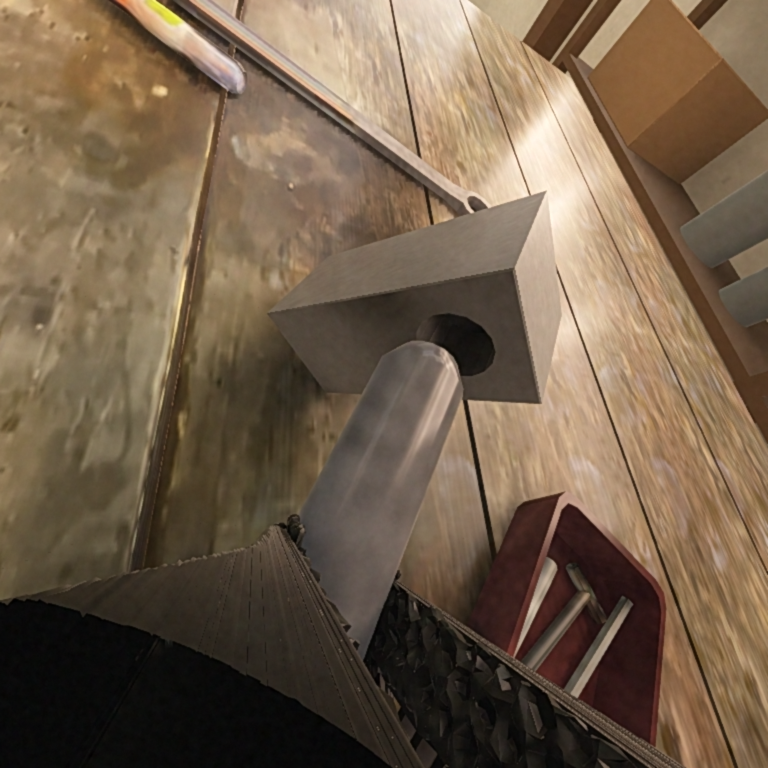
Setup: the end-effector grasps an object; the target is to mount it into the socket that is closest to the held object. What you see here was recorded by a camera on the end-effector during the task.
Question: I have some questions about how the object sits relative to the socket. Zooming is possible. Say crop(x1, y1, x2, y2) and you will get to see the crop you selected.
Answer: crop(230, 210, 670, 650)
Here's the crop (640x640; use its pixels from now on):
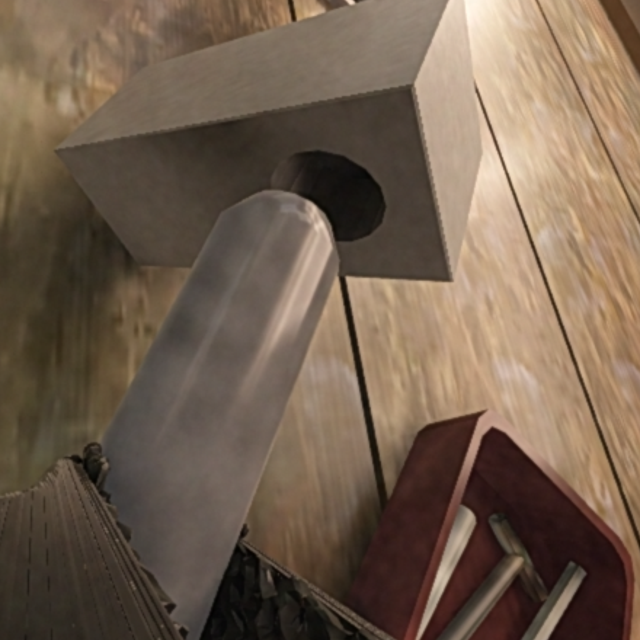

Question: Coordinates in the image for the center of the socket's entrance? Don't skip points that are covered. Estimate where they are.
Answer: (325, 199)

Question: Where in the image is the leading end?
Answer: (291, 213)

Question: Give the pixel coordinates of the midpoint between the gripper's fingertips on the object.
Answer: (126, 530)

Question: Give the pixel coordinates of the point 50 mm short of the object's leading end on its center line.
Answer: (171, 480)

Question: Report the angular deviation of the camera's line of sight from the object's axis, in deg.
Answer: 58 degrees

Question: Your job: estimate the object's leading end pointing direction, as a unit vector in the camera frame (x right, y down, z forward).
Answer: [0.41, -0.82, 0.41]

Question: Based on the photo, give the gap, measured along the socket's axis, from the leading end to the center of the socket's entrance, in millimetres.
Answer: 13 mm

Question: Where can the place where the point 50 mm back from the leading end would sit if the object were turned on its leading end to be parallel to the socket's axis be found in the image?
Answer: (155, 466)

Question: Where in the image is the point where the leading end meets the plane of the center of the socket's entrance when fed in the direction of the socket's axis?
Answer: (313, 172)

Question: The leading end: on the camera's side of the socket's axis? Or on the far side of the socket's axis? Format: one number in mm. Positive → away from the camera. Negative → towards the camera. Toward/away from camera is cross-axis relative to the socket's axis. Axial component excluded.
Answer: -5

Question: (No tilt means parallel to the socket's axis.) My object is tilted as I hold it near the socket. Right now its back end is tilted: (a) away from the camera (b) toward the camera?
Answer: a
